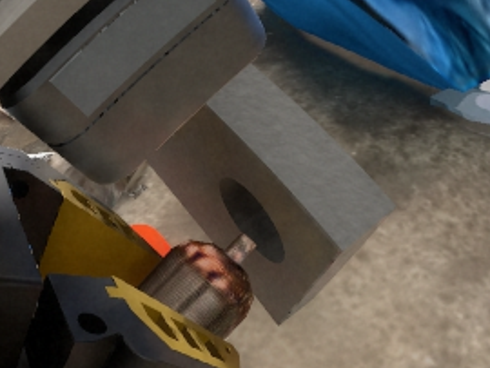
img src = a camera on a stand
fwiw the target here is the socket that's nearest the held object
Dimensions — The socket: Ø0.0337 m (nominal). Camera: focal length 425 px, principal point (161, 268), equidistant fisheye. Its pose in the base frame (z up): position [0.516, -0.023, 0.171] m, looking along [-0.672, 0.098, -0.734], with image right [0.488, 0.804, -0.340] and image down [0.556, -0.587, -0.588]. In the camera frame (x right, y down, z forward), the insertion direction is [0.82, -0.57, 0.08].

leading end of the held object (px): (249, 238)
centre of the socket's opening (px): (250, 220)
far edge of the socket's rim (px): (239, 229)
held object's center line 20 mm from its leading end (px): (209, 281)
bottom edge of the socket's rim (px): (280, 263)
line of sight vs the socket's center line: 72°
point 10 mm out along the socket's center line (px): (226, 238)
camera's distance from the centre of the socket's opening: 13.9 cm
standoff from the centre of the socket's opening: 2.3 mm
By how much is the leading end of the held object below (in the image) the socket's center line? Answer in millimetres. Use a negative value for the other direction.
4.4
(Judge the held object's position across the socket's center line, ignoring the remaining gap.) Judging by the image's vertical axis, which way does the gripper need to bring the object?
Up
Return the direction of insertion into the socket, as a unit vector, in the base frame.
[0.03, 1.00, 0.00]
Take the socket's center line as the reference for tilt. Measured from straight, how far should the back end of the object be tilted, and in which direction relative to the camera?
16°, toward the camera
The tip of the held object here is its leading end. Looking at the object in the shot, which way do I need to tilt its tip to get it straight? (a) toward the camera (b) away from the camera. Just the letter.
b
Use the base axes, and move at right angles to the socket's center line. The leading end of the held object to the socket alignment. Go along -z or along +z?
+z
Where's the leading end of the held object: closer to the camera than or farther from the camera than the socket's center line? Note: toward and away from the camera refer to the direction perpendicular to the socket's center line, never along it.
farther
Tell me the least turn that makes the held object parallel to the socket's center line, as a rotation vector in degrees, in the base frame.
[-20, 1, 1]
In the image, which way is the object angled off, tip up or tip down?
Tip up
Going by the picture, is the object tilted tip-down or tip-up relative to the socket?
tip-up
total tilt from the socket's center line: 20°
